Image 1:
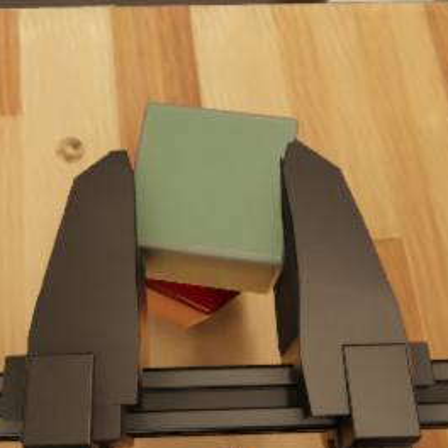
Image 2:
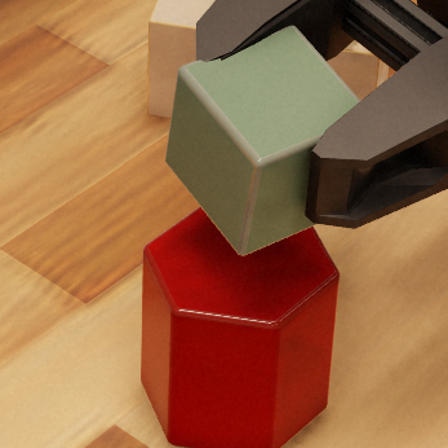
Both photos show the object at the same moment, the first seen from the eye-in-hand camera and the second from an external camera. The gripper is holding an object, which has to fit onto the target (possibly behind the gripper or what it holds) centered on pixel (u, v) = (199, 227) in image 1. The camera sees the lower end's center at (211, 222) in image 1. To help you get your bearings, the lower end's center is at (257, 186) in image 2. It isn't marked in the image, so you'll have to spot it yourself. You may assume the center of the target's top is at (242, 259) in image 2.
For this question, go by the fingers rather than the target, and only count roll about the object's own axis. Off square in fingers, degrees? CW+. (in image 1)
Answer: +10.1°

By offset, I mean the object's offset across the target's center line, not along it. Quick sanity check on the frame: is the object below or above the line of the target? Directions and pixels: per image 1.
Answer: Below

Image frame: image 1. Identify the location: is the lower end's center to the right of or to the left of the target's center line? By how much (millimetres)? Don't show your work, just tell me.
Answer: 0 mm

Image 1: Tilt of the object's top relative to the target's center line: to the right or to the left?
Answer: left

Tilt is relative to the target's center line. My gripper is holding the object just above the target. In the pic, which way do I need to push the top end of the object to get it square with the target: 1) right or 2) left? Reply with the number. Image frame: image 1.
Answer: 1
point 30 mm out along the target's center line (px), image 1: (221, 191)
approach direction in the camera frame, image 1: [-0.14, 0.34, 0.93]
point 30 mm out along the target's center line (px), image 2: (247, 148)
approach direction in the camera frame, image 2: [-0.04, 0.76, 0.65]
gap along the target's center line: 18 mm
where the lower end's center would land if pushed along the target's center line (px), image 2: (254, 252)
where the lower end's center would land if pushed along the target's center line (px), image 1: (198, 241)

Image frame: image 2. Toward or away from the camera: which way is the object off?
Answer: Away from the camera

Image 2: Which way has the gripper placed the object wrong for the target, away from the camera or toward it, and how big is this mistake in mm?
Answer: Away from the camera, 2 mm.
